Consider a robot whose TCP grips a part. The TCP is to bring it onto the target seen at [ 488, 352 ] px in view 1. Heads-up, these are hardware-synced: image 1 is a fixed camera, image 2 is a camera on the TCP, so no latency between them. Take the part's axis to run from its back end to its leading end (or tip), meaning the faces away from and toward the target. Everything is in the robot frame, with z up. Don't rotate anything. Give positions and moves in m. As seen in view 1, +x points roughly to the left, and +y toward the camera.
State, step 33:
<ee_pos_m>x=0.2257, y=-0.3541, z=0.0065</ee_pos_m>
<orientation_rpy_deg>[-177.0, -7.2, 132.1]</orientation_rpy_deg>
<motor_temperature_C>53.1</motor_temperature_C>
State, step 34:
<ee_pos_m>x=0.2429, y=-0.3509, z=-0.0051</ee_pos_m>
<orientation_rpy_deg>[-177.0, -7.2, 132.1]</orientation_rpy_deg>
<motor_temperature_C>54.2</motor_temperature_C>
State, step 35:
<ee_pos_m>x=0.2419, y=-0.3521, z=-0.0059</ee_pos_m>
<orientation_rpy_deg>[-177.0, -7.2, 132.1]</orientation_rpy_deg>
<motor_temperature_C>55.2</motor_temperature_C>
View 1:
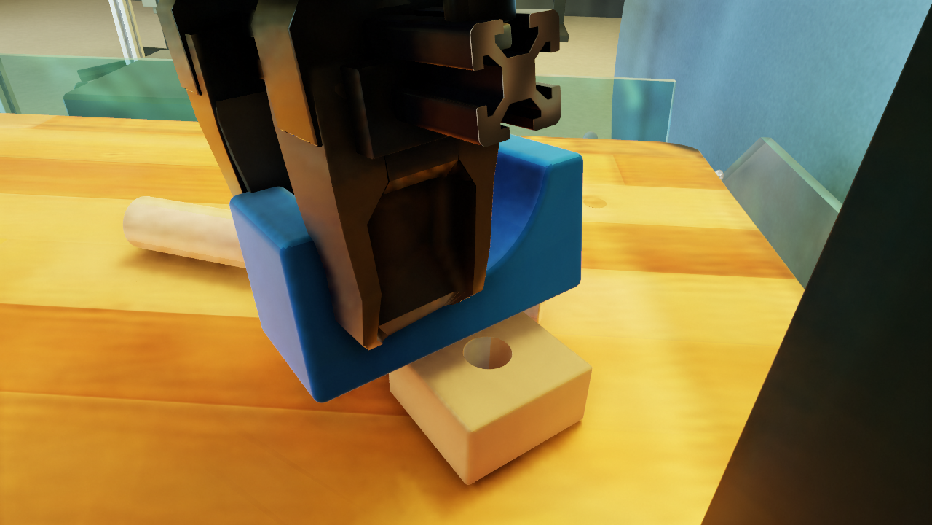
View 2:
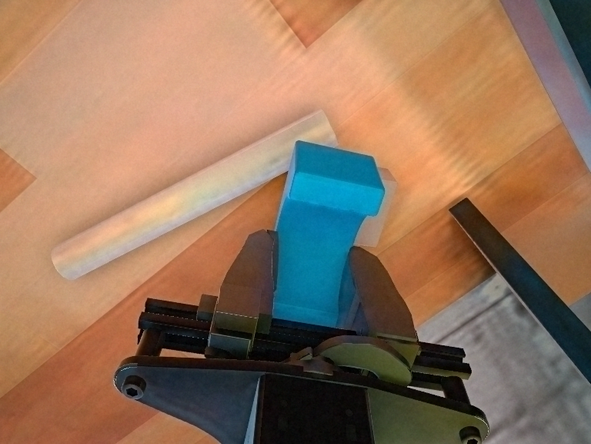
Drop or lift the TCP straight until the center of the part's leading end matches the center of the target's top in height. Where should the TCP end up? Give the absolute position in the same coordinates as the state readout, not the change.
x=0.2419, y=-0.3521, z=-0.0090
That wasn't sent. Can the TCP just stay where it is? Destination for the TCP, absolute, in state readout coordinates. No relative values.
x=0.2419, y=-0.3521, z=-0.0059
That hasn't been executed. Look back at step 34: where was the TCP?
x=0.2429, y=-0.3509, z=-0.0051
